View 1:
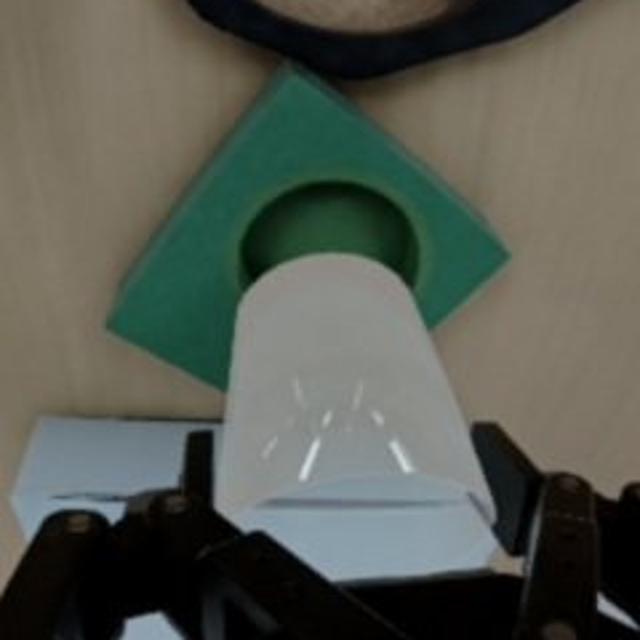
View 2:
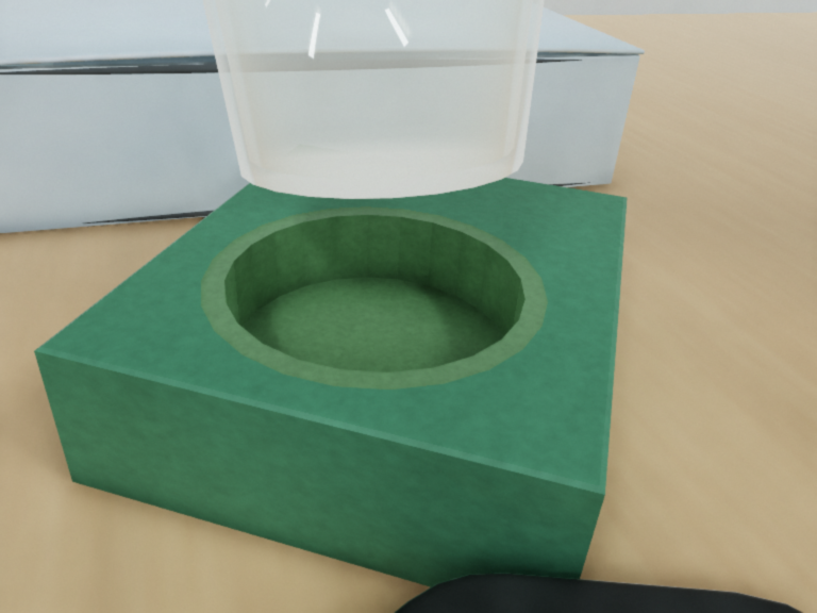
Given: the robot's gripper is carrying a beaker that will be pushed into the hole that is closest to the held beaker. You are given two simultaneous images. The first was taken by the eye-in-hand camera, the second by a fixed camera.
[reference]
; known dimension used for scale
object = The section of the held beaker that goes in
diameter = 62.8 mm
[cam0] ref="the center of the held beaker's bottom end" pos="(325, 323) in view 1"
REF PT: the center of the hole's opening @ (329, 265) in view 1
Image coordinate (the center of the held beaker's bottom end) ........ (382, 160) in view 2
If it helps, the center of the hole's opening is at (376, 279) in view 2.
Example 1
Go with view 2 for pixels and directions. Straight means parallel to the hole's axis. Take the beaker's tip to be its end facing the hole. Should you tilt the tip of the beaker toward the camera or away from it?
away
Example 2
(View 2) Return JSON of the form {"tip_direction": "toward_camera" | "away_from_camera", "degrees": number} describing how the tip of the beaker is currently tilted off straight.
{"tip_direction": "toward_camera", "degrees": 9}
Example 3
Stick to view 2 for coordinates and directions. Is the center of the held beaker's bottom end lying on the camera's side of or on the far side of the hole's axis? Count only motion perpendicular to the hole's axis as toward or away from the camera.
far side
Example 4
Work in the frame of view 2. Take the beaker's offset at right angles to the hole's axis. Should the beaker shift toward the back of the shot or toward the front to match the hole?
Toward the front
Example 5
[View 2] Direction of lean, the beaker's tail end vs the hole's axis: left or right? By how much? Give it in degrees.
left, 5°
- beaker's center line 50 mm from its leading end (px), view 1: (343, 448)
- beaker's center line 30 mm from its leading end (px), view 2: (375, 9)
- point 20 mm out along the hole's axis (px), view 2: (379, 197)
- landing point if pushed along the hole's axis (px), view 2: (378, 260)
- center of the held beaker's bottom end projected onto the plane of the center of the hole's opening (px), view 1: (319, 285)
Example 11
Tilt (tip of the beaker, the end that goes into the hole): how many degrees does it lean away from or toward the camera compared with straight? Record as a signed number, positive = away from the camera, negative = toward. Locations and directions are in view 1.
-10°
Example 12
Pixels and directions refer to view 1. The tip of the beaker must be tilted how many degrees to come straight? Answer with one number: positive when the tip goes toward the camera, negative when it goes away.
-10°
